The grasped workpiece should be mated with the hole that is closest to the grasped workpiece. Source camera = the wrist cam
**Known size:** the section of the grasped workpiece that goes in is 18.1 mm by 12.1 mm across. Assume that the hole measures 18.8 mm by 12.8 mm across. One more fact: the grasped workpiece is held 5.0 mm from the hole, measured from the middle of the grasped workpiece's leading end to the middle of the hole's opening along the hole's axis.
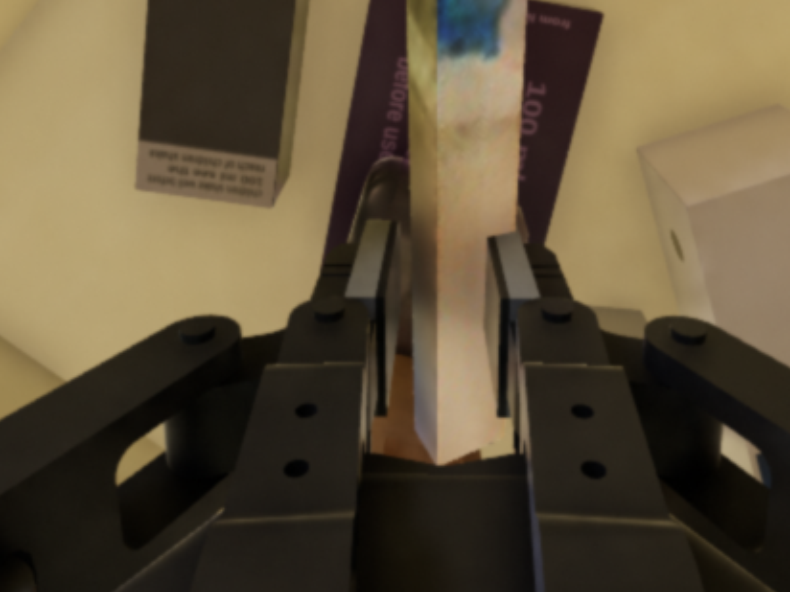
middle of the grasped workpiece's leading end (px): (459,434)
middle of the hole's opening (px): (423,464)
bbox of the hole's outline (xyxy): [382, 436, 465, 495]
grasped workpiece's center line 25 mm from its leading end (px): (460,350)
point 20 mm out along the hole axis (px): (447,390)
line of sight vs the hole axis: 51°
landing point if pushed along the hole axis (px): (453,451)
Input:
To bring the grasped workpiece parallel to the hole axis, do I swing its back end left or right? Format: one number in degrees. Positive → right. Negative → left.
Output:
13
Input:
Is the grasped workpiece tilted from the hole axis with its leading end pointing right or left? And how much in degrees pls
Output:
right, 13°
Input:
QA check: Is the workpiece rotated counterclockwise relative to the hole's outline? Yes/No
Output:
Yes
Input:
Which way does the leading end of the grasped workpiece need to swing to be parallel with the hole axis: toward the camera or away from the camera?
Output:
toward
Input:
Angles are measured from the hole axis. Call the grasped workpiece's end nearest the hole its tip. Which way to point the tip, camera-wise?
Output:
Toward the camera.
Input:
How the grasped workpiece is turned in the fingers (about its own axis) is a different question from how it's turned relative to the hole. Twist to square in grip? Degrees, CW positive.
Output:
+27°
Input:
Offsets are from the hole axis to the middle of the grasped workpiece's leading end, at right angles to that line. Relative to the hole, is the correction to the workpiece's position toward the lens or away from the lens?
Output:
Toward the lens
